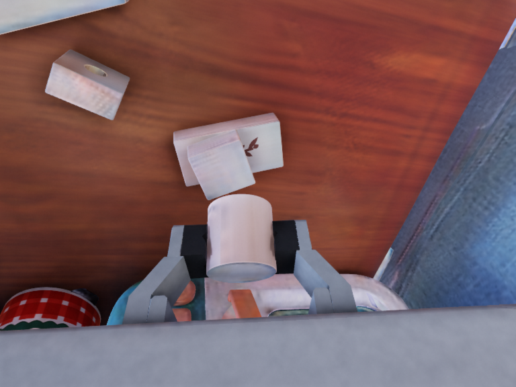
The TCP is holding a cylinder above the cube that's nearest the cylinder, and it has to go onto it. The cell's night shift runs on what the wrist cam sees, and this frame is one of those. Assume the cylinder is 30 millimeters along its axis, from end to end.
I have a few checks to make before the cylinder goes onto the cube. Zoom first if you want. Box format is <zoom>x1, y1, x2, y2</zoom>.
<zoom>140, 80, 360, 300</zoom>
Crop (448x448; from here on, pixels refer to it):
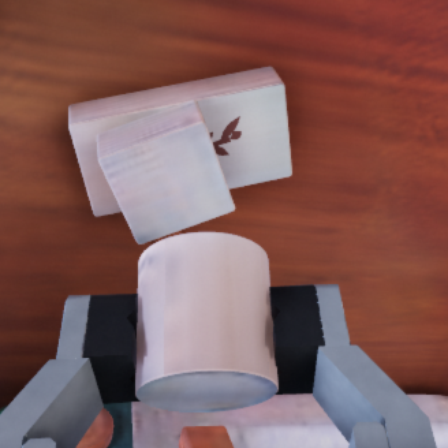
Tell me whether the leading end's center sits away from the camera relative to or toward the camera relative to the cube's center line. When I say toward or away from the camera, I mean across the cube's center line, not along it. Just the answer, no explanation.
toward
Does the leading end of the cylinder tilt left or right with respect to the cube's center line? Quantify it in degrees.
right, 12 degrees
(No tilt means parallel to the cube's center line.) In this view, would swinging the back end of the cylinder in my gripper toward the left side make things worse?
Yes
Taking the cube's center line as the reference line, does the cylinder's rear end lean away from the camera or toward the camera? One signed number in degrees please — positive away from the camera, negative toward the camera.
+25
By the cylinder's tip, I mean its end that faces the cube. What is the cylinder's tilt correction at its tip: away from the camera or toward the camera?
The tip needs 25° away from the camera.
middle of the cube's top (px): (170, 186)
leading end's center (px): (203, 263)
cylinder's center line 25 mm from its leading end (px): (206, 371)
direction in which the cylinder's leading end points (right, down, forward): [-0.05, -0.87, 0.50]
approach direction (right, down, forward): [-0.20, -0.54, 0.81]
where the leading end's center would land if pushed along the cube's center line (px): (181, 180)
